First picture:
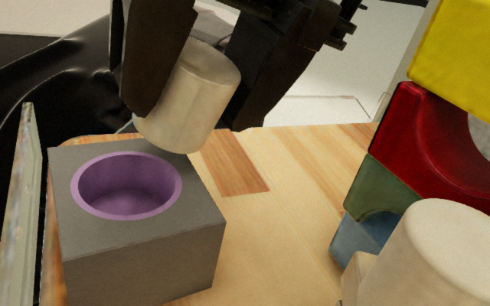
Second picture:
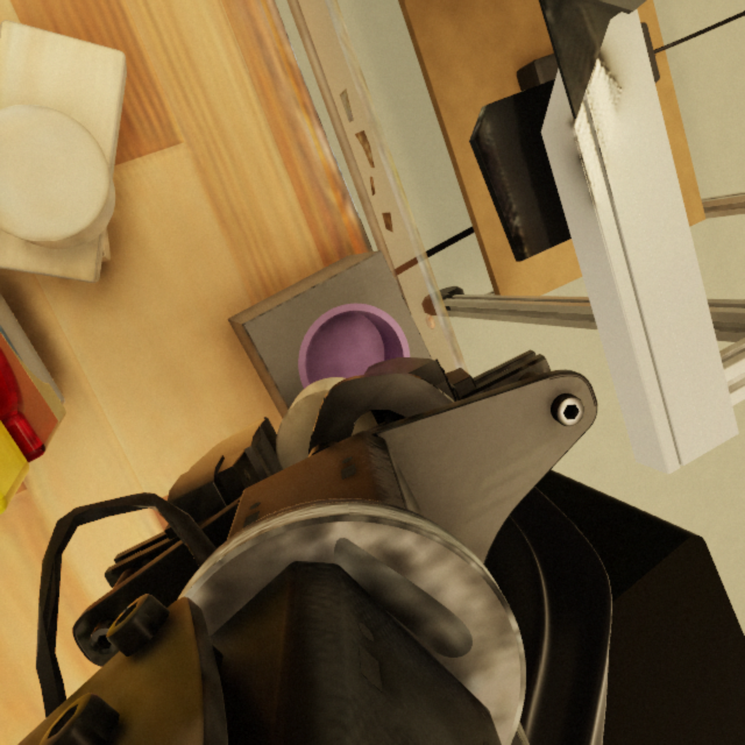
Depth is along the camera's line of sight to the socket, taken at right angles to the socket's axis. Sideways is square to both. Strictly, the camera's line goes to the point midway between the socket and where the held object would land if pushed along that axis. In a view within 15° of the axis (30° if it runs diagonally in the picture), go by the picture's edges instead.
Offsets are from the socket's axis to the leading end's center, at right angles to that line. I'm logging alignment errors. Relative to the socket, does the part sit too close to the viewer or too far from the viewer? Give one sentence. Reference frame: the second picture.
It sits too close to the viewer.
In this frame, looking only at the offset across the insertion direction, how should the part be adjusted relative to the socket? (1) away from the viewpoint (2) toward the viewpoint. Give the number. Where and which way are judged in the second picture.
1
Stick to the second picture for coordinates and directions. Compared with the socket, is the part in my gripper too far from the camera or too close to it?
It's too close to the camera.
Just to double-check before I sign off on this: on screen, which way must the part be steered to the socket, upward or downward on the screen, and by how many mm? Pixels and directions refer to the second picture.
Upward, 20 mm
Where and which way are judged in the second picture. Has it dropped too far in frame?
Yes
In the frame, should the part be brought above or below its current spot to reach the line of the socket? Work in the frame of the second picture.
Above
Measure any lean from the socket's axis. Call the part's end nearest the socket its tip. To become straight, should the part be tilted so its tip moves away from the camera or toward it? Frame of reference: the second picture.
It should be tilted so its tip moves toward the camera.
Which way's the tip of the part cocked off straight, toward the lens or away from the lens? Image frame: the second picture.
Away
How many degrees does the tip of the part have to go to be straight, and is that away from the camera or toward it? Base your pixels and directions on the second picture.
16°, toward the camera
